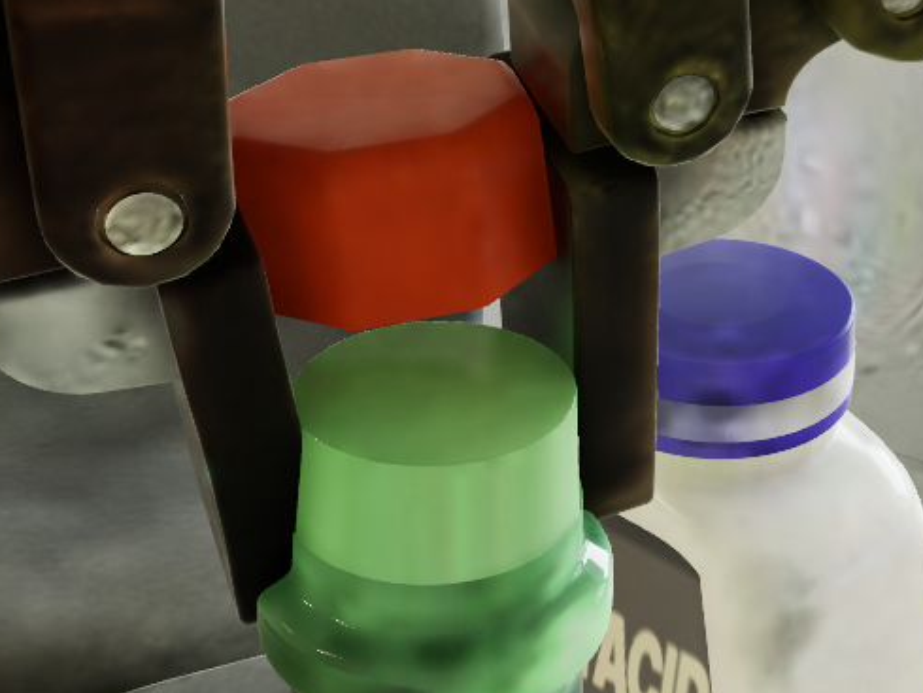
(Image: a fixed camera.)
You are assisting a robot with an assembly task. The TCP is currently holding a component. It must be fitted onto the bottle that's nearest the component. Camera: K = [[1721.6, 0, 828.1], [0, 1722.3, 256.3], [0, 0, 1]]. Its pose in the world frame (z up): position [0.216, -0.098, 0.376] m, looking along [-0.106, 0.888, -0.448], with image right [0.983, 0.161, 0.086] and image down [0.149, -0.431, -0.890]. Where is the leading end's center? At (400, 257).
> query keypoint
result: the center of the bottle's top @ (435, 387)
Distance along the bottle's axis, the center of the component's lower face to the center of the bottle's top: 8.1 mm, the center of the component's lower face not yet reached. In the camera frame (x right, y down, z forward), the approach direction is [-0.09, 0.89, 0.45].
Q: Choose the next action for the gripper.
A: Tilt the component's top 7° right and 2° toward the camera, pivoting on its leading end. Move the component 2.5 mm right and 6.6 mm toward the camera. Then slide it straight on.
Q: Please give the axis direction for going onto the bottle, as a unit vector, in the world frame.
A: [0.00, 0.00, -1.00]
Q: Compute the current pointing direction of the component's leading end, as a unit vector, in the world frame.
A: [0.13, 0.01, -0.99]
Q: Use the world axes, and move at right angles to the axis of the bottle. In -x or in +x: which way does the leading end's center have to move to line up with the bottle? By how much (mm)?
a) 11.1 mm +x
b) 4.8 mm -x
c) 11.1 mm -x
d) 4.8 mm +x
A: d
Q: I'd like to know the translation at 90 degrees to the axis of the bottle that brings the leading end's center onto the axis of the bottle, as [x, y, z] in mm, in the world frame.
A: [4.8, -5.2, 0.0]
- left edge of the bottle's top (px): (287, 393)
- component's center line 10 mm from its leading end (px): (380, 139)
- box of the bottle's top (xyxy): [288, 319, 578, 465]
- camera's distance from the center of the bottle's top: 13.8 cm
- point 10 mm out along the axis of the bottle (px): (433, 274)
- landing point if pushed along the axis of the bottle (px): (402, 346)
